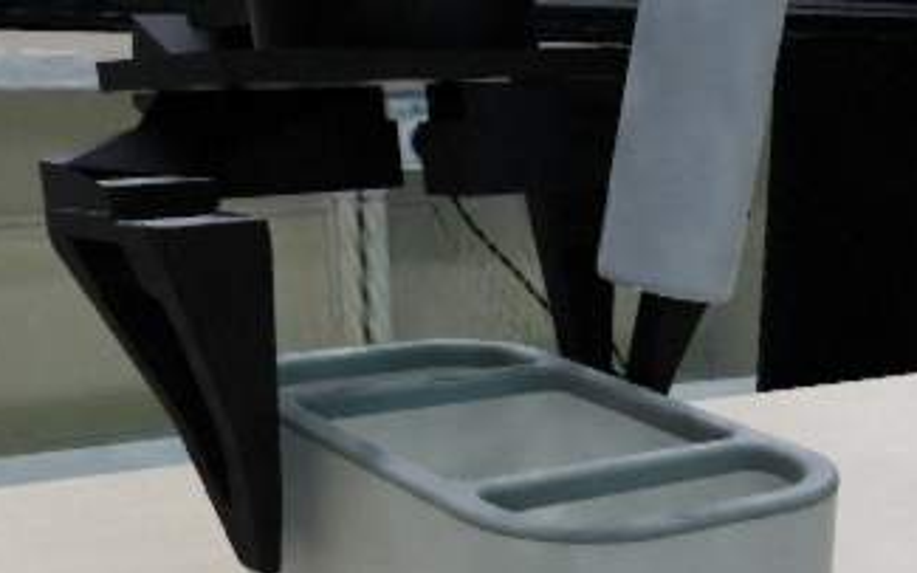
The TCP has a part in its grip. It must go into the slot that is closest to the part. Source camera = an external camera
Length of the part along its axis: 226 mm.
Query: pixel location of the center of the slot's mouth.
(664,482)

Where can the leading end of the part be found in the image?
(663,289)

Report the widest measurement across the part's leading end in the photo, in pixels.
136 px

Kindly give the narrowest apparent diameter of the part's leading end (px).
14 px

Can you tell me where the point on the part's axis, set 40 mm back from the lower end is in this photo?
(704,55)

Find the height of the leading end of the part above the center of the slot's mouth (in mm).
36 mm

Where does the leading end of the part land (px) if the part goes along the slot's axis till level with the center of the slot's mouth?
(661,482)

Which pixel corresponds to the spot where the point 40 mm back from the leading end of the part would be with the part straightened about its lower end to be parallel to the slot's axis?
(665,50)

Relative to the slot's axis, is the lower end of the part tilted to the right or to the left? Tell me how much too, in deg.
Left, 9.6°

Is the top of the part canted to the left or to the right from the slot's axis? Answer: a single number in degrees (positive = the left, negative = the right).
-9.6

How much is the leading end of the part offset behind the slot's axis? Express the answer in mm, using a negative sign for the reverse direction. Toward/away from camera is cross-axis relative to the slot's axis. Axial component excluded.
0

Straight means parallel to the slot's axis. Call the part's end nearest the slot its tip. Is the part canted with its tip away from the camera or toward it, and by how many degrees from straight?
Tip toward the camera, 4.4°

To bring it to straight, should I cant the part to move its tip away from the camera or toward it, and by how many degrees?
Tip away from the camera, 4.4°
